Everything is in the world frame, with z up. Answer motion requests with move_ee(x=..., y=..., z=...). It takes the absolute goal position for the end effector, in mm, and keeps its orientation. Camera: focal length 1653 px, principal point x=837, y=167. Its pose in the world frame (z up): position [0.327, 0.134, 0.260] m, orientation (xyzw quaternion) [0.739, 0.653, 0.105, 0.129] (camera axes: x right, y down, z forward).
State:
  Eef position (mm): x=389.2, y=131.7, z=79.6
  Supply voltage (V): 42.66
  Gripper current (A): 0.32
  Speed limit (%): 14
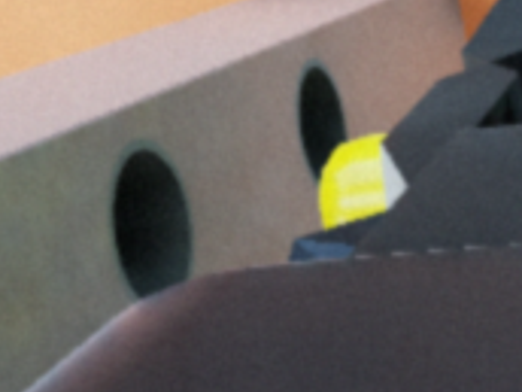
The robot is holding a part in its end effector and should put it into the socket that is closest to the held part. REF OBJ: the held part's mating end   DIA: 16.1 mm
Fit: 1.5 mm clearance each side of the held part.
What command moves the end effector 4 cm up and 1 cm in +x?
move_ee(x=399.2, y=131.7, z=119.6)

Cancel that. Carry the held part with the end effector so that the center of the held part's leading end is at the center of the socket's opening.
move_ee(x=390.4, y=108.2, z=75.9)
